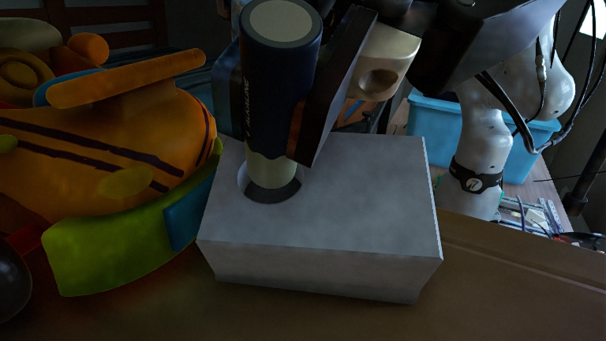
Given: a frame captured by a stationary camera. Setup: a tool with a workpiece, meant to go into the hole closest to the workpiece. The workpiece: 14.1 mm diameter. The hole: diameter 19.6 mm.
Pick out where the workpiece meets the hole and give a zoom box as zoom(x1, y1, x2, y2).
zoom(140, 0, 400, 260)
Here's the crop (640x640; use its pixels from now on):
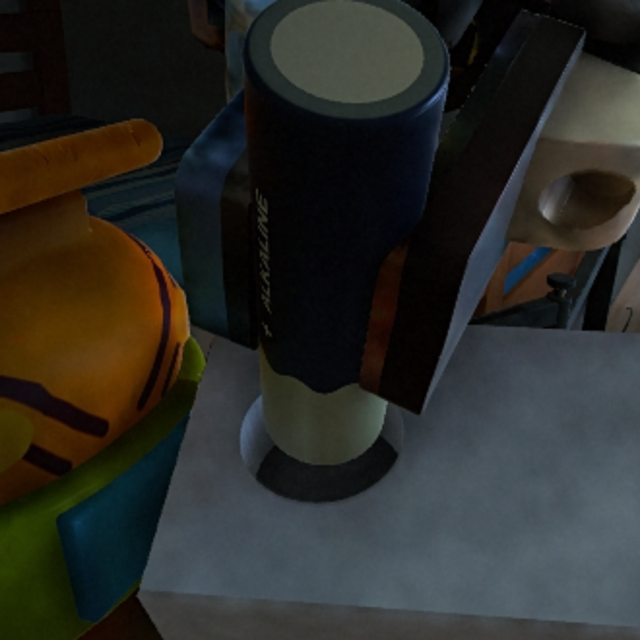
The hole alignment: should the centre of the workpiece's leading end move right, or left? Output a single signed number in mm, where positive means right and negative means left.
-0.4
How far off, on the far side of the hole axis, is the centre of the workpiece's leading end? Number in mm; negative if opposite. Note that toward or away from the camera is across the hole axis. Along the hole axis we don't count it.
0.5
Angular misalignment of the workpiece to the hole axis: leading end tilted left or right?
Left
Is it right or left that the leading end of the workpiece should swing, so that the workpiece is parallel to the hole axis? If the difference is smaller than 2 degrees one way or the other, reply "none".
Right
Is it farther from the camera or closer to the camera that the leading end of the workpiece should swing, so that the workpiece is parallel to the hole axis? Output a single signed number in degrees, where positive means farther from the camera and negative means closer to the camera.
-9
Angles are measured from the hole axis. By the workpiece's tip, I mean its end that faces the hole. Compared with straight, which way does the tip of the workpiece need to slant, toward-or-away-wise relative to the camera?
Toward the camera
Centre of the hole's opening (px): (322, 432)
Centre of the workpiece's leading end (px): (323, 417)
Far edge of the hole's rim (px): (312, 370)
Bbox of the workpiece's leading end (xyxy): [264, 368, 381, 470]
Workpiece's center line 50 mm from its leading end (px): (347, 54)
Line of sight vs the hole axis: 36 degrees
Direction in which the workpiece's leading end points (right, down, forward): [-0.11, 0.49, 0.87]
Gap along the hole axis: 2.2 mm
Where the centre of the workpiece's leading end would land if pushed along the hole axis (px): (325, 428)
